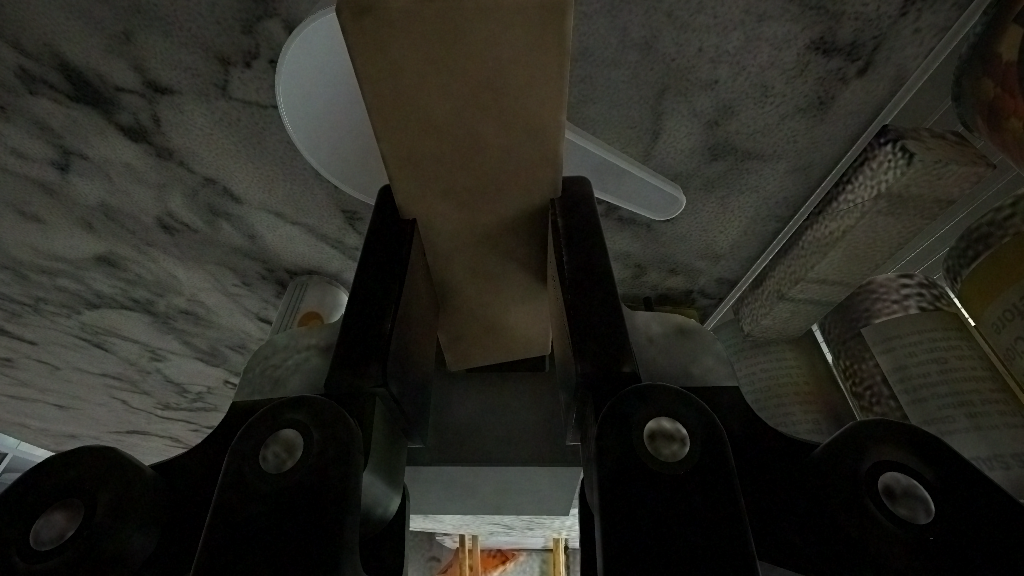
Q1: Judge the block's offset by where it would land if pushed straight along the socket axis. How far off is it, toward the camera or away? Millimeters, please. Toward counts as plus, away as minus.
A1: +2 mm

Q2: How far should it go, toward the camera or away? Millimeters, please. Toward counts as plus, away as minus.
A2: -2 mm

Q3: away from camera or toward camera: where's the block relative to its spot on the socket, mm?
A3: toward camera, 2 mm

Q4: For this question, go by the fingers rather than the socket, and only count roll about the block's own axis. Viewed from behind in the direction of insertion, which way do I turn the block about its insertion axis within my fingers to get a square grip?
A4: Clockwise

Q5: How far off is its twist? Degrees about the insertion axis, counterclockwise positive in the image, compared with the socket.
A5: +11

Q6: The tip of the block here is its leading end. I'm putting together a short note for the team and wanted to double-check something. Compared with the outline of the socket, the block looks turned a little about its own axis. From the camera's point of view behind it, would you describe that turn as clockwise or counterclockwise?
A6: Counterclockwise
